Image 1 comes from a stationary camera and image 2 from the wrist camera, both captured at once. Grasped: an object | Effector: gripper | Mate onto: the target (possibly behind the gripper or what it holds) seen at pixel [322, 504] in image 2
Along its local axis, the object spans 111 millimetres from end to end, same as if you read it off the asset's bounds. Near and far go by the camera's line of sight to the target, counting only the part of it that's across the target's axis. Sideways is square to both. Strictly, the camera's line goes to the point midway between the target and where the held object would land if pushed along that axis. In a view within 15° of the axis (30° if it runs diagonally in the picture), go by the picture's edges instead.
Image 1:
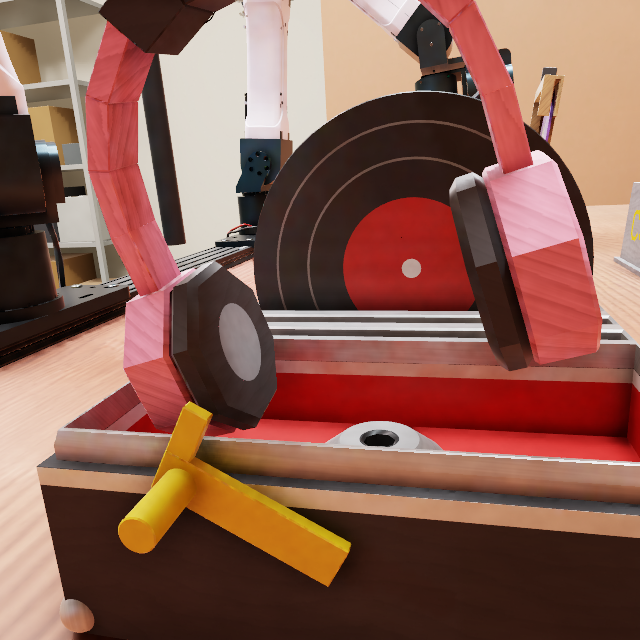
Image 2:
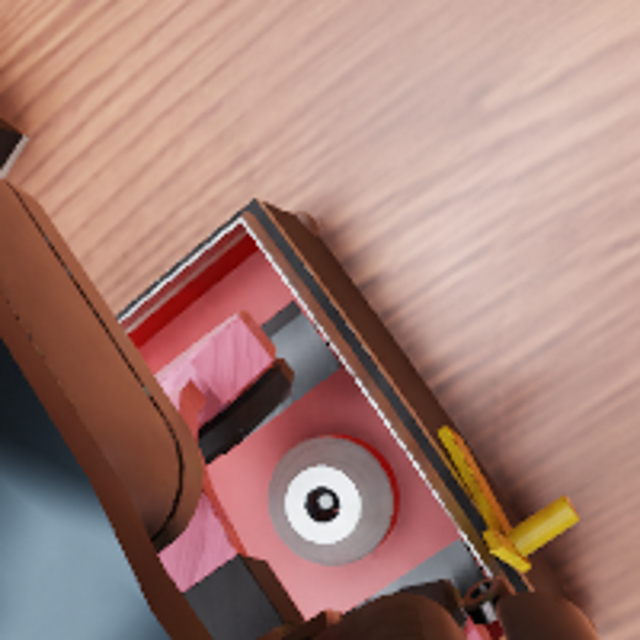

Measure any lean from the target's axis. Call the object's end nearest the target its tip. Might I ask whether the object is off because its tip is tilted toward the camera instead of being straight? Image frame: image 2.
No
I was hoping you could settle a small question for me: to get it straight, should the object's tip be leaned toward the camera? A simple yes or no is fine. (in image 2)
Yes
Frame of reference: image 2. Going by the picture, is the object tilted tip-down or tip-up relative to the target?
tip-up
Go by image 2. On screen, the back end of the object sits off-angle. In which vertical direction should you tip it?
Up
